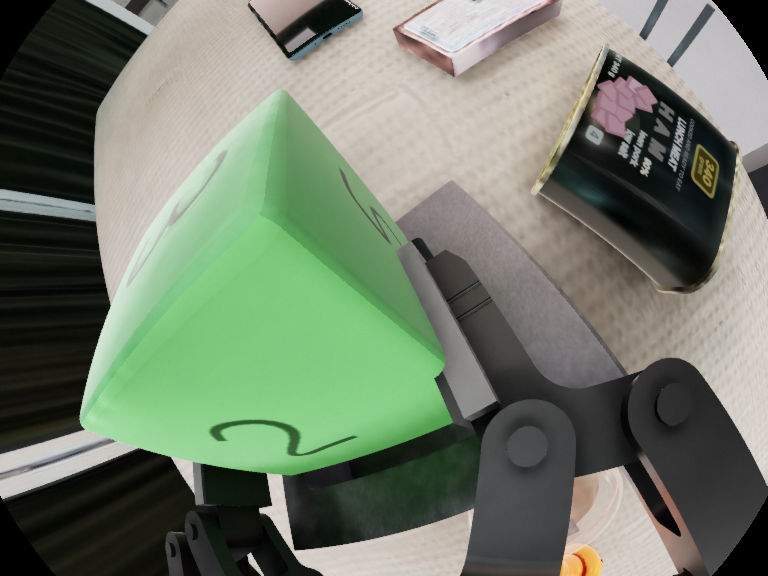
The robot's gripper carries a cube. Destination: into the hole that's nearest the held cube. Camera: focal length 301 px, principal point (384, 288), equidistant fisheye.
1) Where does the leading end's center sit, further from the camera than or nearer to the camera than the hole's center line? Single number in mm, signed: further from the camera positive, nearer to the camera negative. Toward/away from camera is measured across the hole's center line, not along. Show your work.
Leading end at (348, 350), hole at (365, 359)
Gap along the axis ≈ 4.9 mm
Pushed straight in, it lands at (357, 355)
Its miss has a component of 9.0 px further from the camera
Scale that way ≈ 2.07 px/mm
Offset = 9.0 / 2.07 = 4.3 mm
So: 4.3
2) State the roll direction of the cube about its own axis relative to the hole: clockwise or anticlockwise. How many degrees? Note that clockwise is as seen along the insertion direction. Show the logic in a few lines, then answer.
Across its leading end, its midline runs from (278, 391) to (438, 295)
Matched to the hole, that would run from (278, 392) to (438, 294)
So it's rolled about 1° clockwise
So: 1° clockwise
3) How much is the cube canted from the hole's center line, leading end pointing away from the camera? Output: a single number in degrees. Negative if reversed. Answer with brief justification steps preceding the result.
Leading end at (348, 350)
50 mm back along its center line: (223, 275)
If it were straight, that would be at (218, 274)
The difference has a component of 4.3 px nearer to the camera
At about 0.99 px/mm, that's 4.3 / 0.99 = 4.3 mm
Its back end leans asin(4.3 / 50) = 5° that way, so its leading end points further from the camera
So: 5
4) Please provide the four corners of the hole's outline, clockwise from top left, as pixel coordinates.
(288, 329), (416, 230), (522, 407), (308, 500)
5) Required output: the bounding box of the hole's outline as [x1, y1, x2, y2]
[288, 230, 522, 500]
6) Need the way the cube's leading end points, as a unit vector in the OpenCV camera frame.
[0.51, 0.48, 0.71]
